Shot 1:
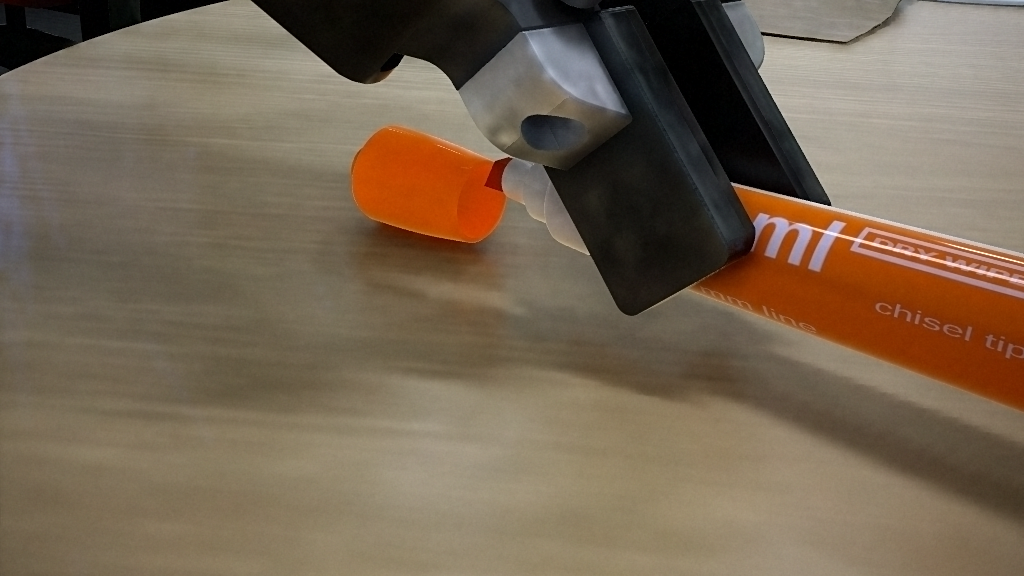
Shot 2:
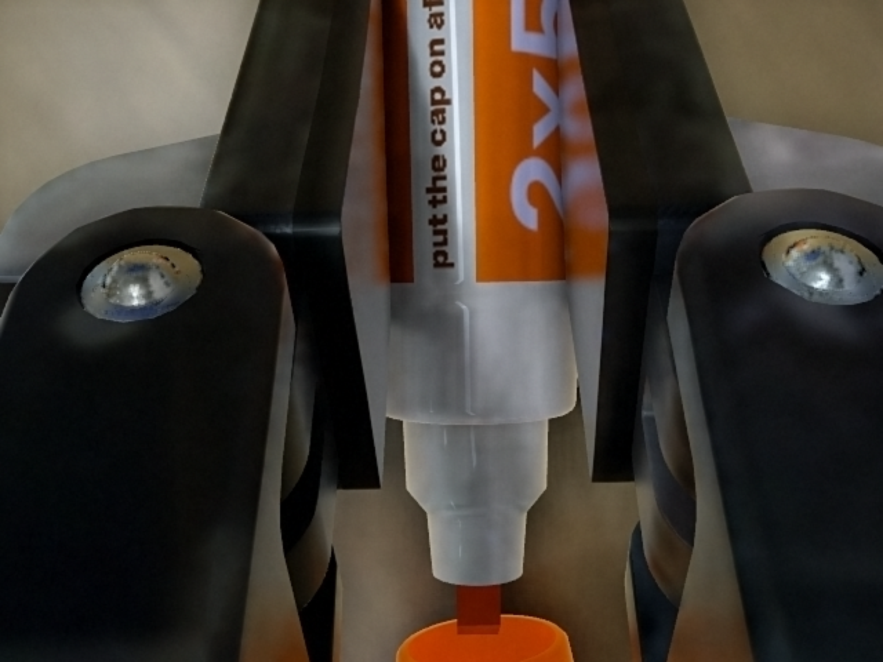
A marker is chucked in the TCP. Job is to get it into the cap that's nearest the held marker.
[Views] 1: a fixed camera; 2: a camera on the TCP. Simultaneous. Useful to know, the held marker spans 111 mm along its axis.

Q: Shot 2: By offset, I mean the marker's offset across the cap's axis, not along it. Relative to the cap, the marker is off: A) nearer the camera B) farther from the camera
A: A

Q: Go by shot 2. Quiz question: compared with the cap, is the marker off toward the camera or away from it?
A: Toward it

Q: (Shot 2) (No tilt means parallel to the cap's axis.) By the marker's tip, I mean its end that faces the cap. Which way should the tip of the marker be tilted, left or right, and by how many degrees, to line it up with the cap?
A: Right, 5 degrees
